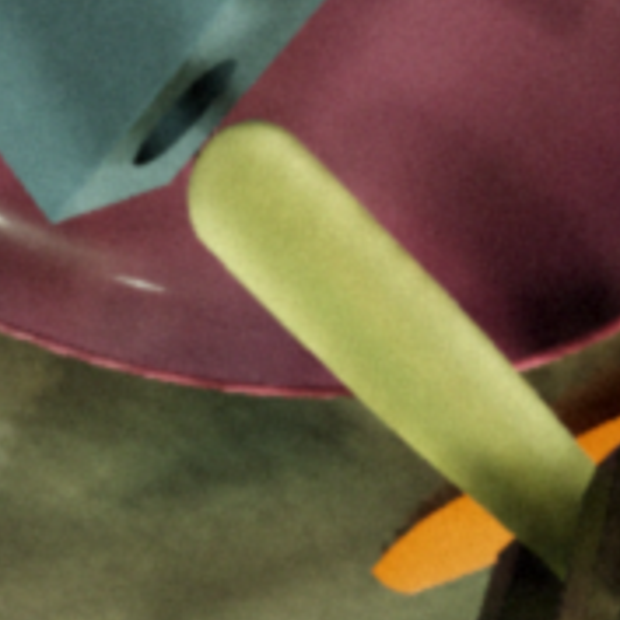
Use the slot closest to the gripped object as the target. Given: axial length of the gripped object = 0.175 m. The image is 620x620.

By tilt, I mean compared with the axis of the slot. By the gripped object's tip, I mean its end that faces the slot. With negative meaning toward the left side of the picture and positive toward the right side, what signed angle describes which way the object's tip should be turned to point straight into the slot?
+6°
